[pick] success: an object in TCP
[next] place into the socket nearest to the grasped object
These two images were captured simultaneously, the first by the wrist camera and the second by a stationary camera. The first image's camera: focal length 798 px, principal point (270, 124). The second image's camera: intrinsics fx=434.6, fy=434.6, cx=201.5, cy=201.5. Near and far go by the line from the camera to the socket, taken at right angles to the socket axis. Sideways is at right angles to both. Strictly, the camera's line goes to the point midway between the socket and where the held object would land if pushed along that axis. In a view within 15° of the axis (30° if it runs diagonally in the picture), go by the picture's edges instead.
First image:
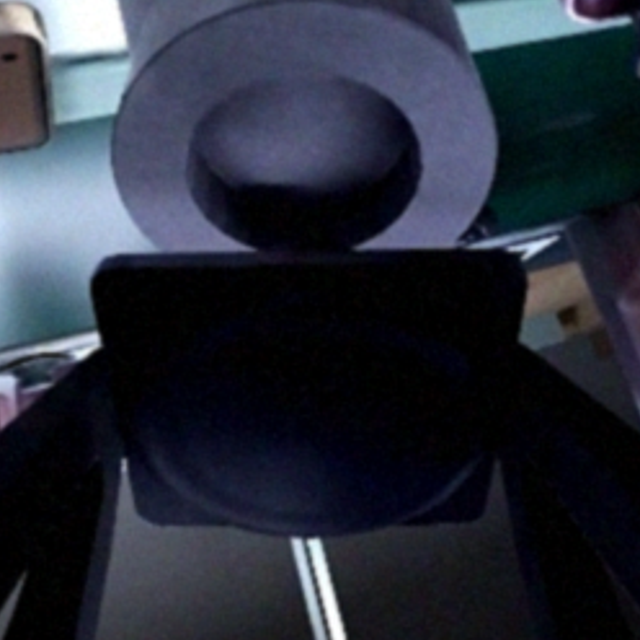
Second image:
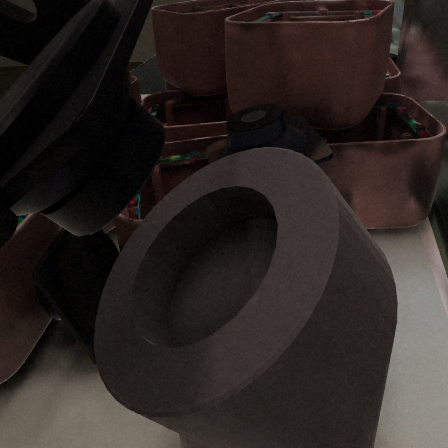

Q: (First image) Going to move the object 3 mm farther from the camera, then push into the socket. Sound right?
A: No. That move goes the wrong way. Swing the object's rear end 4° farther from the camera, pivoting on its leading end. Move the object 3 mm closer to the camera. Then push it straight in.
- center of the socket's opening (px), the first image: (302, 172)
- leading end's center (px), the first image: (306, 305)
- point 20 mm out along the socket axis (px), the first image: (305, 250)
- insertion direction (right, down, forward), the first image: [0.01, -0.59, 0.81]
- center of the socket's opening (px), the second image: (197, 258)
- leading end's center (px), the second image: (118, 178)
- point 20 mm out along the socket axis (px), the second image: (140, 210)
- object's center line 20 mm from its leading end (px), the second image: (32, 112)
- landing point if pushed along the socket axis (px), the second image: (207, 255)
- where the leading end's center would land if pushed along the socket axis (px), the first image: (302, 183)
